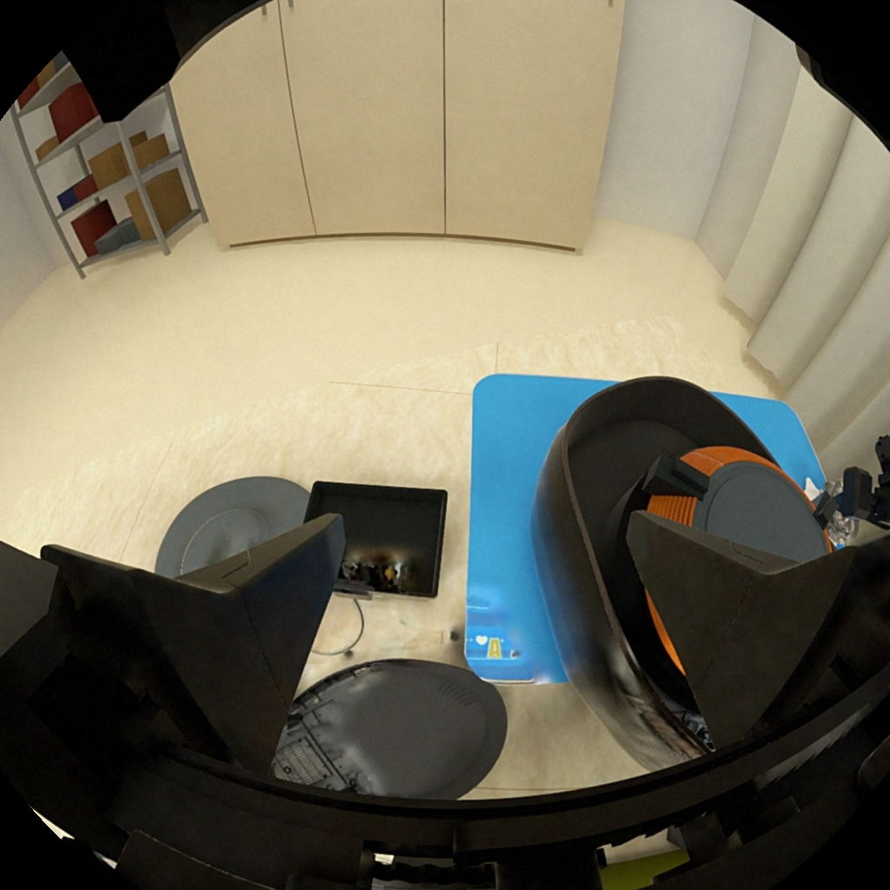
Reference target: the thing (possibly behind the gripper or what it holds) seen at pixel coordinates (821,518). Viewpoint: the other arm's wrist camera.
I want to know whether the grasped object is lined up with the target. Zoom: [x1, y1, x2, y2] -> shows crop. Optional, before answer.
[770, 460, 890, 580]
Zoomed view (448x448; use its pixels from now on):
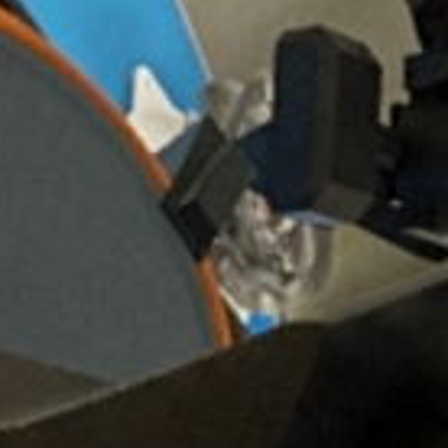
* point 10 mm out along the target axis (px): [206, 207]
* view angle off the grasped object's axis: 58 deg
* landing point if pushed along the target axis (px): [203, 226]
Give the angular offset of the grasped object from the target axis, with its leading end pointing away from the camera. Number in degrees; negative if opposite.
3
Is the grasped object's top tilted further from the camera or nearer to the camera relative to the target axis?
nearer
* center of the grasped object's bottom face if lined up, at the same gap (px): [234, 187]
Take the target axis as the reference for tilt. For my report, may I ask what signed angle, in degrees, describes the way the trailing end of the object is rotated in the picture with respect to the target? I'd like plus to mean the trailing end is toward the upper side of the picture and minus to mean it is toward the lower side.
-7°
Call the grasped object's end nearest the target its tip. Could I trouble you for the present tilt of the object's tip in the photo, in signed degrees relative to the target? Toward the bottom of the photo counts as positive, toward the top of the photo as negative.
-7°
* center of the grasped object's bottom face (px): [247, 196]
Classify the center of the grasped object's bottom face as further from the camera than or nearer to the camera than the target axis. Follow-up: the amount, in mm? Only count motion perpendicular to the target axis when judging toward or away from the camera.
Can't tell exactly from this view: somewhere between 4.0 mm nearer and 8.0 mm further. A closer look or another angle would help.
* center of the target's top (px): [191, 217]
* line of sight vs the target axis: 58 deg
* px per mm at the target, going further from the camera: 1.2
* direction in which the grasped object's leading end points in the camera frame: [0.03, 0.45, 0.89]
